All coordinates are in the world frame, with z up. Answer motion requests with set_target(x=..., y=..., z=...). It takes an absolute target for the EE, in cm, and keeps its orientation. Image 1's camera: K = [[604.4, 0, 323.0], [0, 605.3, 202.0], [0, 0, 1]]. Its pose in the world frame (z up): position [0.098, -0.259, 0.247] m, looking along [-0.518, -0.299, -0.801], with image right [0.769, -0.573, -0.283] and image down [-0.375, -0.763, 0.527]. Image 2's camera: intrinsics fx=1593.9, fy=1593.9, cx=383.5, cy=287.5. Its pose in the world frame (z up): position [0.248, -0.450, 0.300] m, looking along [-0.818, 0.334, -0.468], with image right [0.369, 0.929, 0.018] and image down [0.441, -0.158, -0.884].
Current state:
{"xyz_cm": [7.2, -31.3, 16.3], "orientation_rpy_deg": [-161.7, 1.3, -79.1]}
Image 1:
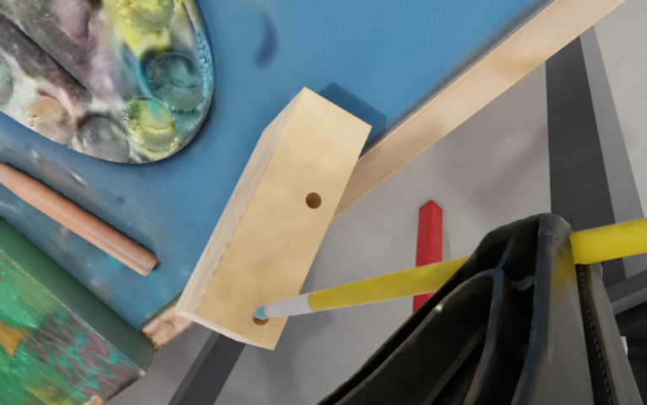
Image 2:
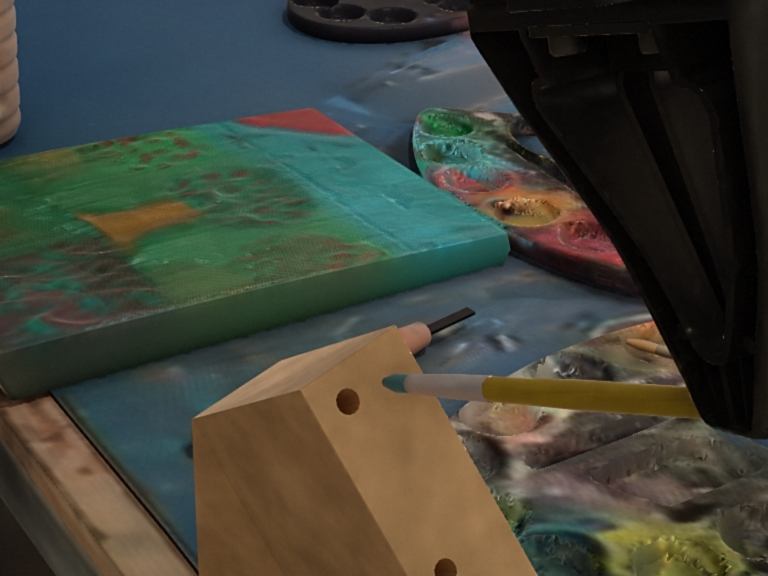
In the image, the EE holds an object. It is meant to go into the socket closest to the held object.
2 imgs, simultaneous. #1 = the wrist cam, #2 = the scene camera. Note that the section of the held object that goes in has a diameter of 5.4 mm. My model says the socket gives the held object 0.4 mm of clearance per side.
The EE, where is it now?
[7.2, -31.3, 16.3]
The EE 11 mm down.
set_target(x=7.2, y=-31.3, z=15.2)
